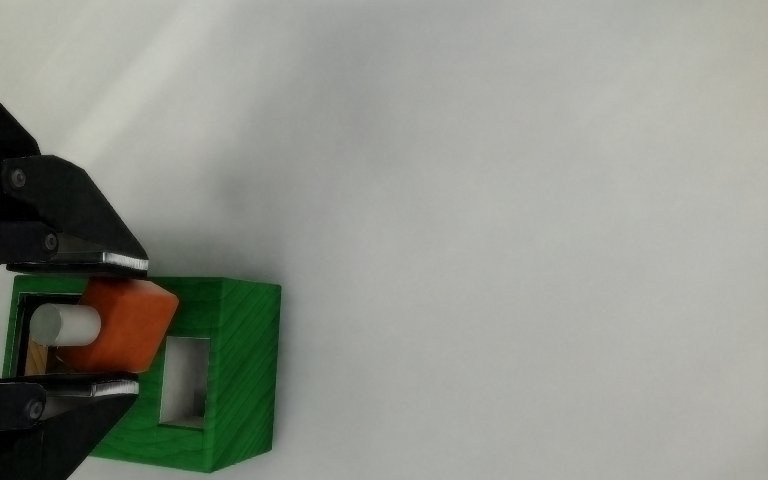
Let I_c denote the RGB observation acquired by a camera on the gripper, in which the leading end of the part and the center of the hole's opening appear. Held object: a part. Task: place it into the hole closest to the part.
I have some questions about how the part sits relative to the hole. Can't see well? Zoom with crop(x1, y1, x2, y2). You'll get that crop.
crop(0, 120, 360, 480)
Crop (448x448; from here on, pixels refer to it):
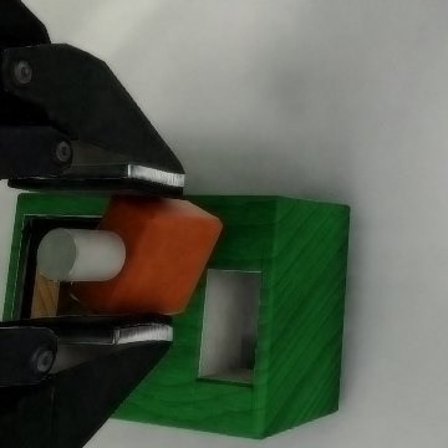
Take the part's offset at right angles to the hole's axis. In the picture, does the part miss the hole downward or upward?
It misses upward in the picture.
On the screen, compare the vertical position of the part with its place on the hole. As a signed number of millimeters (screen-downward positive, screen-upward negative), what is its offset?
-16.5 mm
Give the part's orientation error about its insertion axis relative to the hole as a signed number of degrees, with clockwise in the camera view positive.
24°
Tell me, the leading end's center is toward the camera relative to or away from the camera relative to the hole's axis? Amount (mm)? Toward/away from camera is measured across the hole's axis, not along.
4.1 mm away
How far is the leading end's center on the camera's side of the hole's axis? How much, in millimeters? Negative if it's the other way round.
-4.1
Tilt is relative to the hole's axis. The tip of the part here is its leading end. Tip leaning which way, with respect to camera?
Away from the camera.
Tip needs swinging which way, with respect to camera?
Toward the camera.
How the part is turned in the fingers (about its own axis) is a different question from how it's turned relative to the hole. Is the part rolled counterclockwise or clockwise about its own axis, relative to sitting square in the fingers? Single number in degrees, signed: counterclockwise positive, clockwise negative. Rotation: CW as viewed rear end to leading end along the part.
-25
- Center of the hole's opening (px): [227, 325]
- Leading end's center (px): [186, 256]
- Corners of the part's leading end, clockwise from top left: [187, 200], [228, 223], [186, 314], [146, 289]
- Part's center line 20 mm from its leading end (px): [121, 255]
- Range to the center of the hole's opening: 18.8 cm
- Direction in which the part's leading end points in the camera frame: [0.30, 0.15, 0.94]
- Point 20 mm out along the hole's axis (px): [166, 333]
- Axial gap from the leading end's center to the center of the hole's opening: 9.5 mm
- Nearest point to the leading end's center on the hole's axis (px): [200, 328]
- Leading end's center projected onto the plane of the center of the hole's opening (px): [214, 257]
